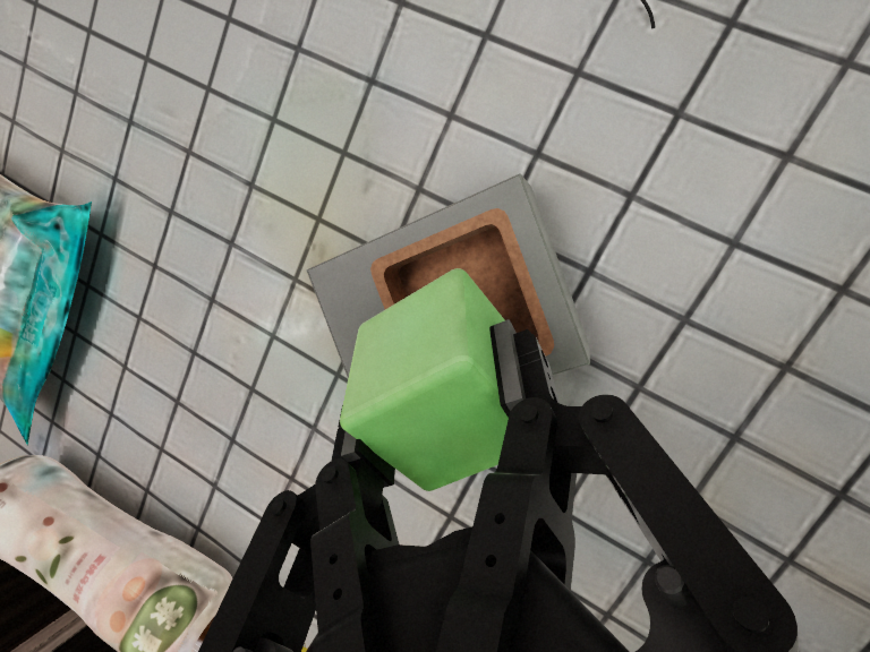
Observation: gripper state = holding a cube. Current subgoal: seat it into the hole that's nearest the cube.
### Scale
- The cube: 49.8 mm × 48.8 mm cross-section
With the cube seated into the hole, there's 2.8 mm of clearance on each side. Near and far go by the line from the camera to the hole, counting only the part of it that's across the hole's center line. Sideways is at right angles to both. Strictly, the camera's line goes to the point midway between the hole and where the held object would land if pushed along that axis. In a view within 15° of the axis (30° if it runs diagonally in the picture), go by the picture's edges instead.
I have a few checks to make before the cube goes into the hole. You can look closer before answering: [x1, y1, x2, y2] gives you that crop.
[240, 180, 620, 560]
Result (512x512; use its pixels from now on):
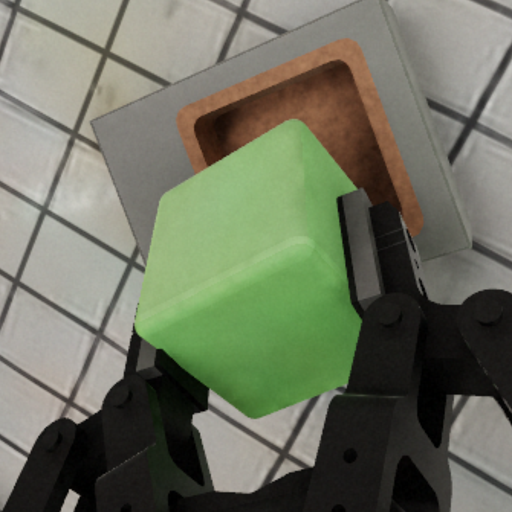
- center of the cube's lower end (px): (273, 207)
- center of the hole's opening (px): (294, 169)
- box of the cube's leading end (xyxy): [159, 112, 384, 284]
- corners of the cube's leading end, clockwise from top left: (159, 194), (296, 112), (384, 221), (255, 284)
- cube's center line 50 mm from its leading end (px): (274, 344)
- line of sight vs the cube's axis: 40 degrees
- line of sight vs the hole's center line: 16 degrees
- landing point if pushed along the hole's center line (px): (289, 198)

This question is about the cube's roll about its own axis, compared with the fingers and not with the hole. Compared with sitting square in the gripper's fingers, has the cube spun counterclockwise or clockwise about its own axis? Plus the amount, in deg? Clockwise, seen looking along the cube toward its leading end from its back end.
counterclockwise, 9 degrees

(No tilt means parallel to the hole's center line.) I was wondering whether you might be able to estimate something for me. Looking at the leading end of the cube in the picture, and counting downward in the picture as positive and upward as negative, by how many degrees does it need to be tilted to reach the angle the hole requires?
+35°

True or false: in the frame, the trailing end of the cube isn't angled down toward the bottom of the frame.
False

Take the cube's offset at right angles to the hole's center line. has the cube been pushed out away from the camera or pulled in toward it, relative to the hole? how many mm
pushed out away from the camera, 5.9 mm

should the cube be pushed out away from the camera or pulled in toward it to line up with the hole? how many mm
pulled in toward the camera, 5.9 mm

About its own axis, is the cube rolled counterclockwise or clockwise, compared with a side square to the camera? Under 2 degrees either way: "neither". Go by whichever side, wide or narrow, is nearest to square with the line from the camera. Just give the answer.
counterclockwise

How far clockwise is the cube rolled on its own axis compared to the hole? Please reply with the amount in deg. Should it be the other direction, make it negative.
-9

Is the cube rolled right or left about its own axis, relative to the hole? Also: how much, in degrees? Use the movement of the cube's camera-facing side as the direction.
left, 9 degrees
